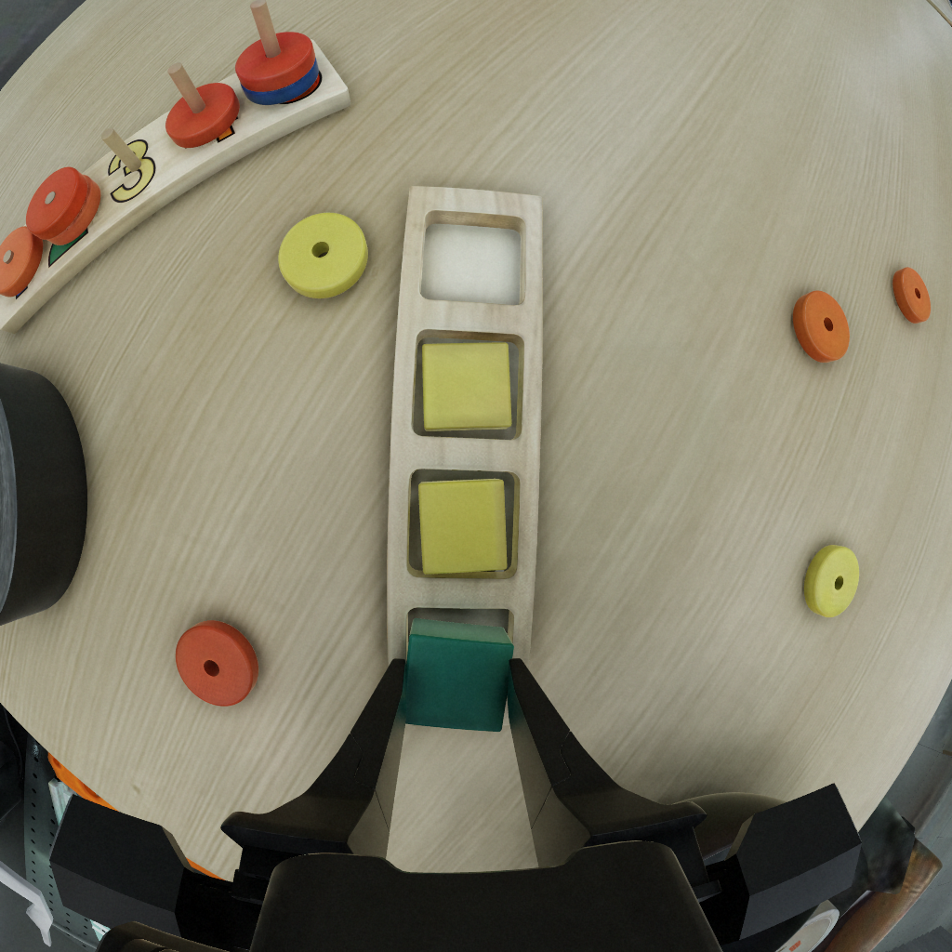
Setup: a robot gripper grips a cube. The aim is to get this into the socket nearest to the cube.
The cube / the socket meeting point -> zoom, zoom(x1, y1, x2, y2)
zoom(340, 540, 550, 750)
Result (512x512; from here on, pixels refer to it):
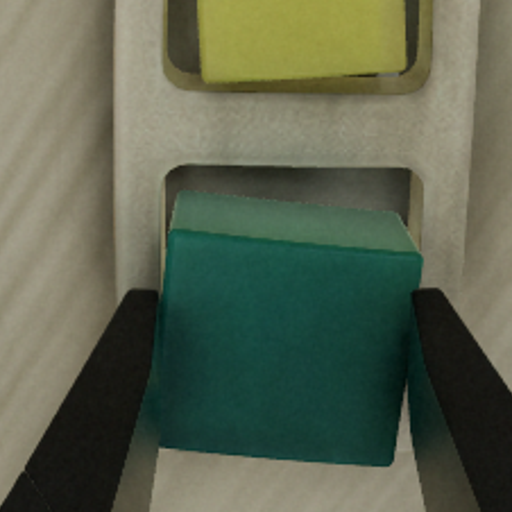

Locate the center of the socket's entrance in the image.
[290, 285]

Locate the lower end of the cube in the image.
[277, 299]

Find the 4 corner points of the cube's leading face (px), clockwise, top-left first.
[177, 187], [399, 210], [373, 402], [157, 381]

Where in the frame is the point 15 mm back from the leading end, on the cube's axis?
[281, 332]

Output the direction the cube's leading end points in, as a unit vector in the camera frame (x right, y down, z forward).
[-0.08, 0.07, 0.99]

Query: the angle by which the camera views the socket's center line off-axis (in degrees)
23

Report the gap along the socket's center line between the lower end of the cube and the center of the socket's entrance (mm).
2.9

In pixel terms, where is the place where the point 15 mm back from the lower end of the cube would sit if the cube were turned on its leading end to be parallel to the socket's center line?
[281, 340]

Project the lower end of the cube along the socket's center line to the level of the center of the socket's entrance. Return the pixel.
[276, 292]

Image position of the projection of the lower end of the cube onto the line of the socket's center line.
[291, 293]

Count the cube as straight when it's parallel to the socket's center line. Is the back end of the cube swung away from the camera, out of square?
No

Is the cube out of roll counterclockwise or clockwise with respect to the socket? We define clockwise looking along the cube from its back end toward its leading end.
clockwise

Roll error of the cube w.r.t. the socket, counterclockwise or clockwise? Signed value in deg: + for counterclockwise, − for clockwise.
-5

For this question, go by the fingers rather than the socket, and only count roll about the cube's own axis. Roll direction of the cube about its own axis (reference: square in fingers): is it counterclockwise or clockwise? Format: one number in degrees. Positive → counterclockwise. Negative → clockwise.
-6
